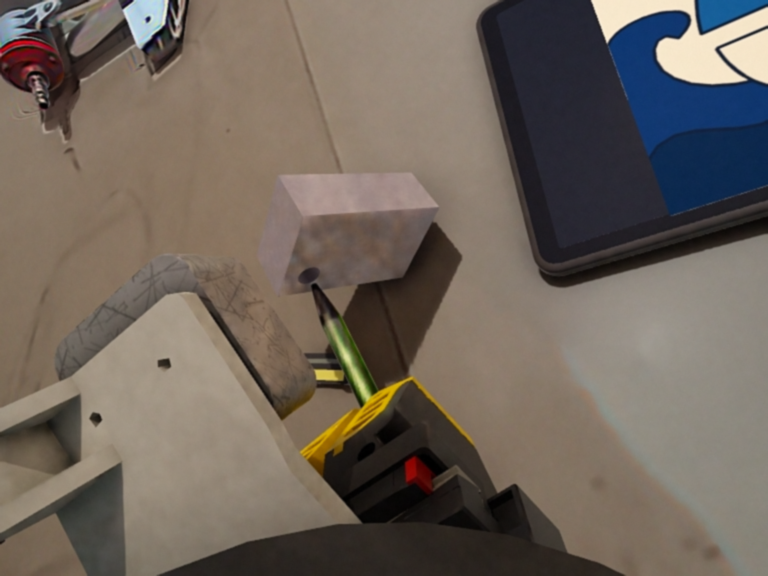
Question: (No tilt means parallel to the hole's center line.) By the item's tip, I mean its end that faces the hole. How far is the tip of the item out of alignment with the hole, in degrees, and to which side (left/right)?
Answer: 2.7 degrees, right
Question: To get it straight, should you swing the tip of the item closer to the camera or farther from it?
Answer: farther
